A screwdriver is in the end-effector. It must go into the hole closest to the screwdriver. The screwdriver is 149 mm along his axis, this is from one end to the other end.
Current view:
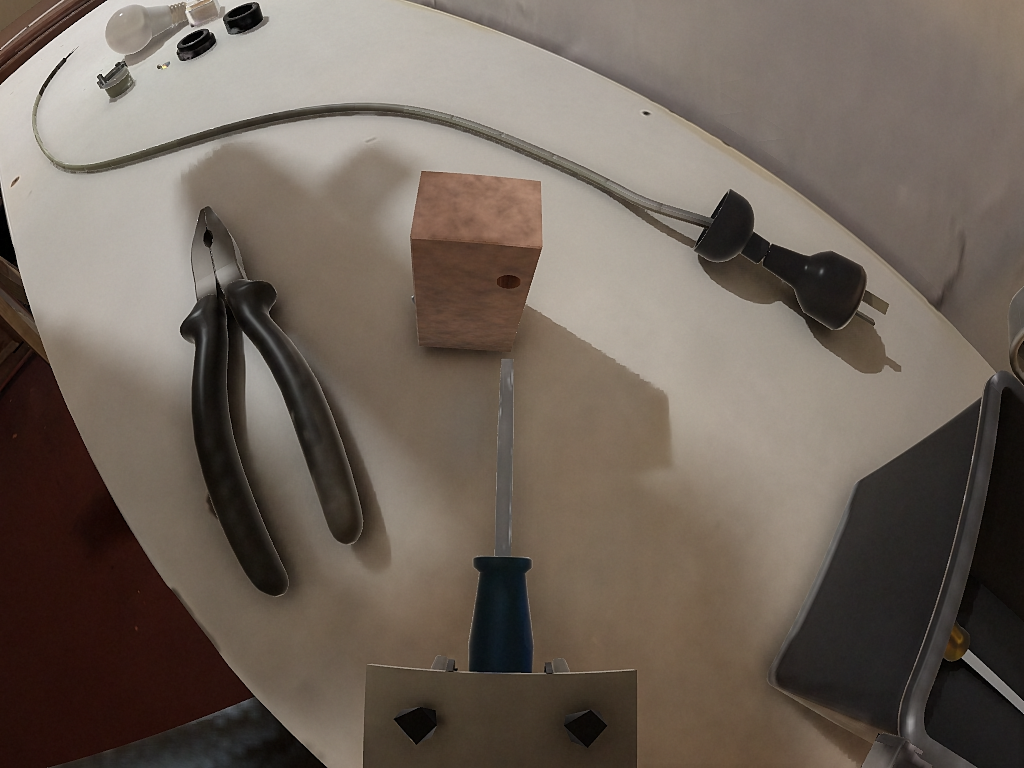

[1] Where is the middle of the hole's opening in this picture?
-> x=508, y=282
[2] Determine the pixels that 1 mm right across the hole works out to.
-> 2.8
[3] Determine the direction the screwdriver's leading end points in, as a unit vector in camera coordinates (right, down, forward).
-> [0.02, -0.93, 0.36]
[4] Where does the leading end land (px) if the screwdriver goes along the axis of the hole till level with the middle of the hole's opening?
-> x=508, y=291
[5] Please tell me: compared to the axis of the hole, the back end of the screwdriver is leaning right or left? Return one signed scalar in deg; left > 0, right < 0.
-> 0
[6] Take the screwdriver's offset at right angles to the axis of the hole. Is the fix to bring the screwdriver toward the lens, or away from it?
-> Toward the lens, 6.0 mm.
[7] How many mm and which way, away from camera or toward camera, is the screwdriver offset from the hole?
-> 6.0 mm away from the camera.
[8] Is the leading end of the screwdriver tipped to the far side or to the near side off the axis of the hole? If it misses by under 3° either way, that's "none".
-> none
